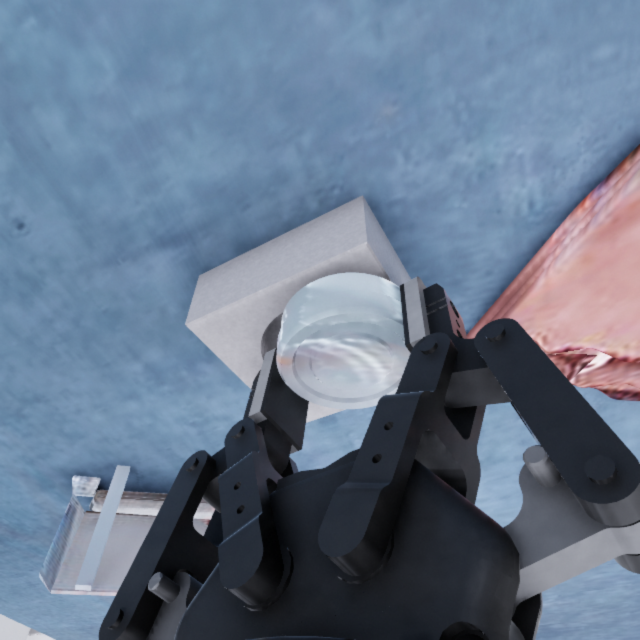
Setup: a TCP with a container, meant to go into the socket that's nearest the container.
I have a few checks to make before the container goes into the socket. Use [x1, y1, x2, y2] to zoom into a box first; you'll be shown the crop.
[140, 100, 520, 480]
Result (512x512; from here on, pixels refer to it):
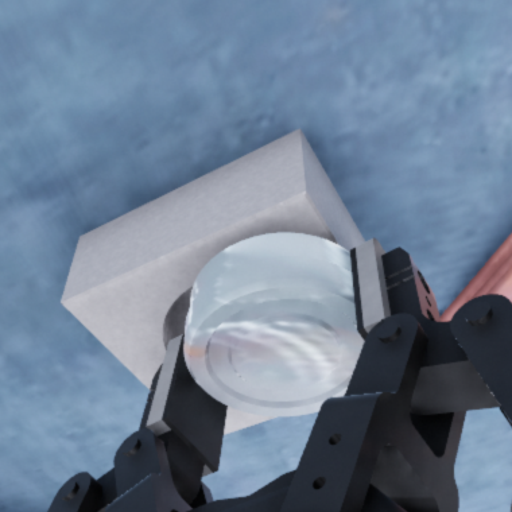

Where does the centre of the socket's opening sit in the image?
(251, 338)

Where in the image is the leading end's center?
(281, 299)

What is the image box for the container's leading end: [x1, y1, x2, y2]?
[191, 229, 370, 358]

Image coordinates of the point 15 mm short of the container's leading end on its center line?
(284, 338)

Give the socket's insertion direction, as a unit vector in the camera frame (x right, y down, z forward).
[0.01, -0.68, 0.73]

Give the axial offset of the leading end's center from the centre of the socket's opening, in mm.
2.2 mm

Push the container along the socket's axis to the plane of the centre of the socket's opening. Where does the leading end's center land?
(280, 294)

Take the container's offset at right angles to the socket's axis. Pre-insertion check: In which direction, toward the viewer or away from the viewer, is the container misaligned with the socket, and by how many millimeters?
Toward the viewer, 17.7 mm

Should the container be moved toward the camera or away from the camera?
away from the camera

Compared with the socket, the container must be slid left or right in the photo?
Left

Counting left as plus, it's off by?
-8.8 mm

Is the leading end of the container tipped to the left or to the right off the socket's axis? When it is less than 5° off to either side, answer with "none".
none

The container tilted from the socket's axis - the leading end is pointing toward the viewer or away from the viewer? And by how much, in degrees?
Toward, 1°
